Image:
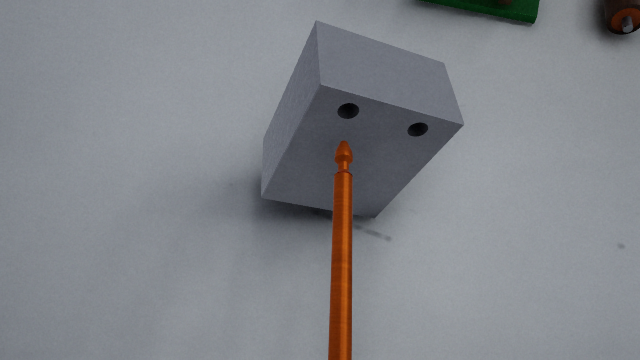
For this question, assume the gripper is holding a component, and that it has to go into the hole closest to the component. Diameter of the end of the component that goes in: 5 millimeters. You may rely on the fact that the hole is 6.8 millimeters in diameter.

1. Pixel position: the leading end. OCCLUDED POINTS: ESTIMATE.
[343, 142]
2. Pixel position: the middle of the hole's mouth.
[348, 111]
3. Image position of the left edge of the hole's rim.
[337, 112]
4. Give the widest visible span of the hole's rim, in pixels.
22 px
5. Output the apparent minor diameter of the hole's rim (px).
16 px
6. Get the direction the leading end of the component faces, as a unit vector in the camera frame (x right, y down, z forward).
[0.04, -0.85, 0.53]
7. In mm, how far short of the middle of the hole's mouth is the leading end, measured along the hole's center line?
16.2 mm
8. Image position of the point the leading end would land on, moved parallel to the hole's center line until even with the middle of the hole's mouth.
[339, 101]
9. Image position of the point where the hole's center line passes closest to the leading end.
[353, 151]
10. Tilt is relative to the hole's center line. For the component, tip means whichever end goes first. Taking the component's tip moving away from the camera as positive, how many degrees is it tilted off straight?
-3°
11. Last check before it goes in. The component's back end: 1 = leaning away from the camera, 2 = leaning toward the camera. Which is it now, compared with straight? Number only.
1
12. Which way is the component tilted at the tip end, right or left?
Right
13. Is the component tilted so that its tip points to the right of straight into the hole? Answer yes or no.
yes
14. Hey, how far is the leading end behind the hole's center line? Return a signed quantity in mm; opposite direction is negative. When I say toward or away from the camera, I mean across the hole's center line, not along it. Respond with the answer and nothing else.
-4.5
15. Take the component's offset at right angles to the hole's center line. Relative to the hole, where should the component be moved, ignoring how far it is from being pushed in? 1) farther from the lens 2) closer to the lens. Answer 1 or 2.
1
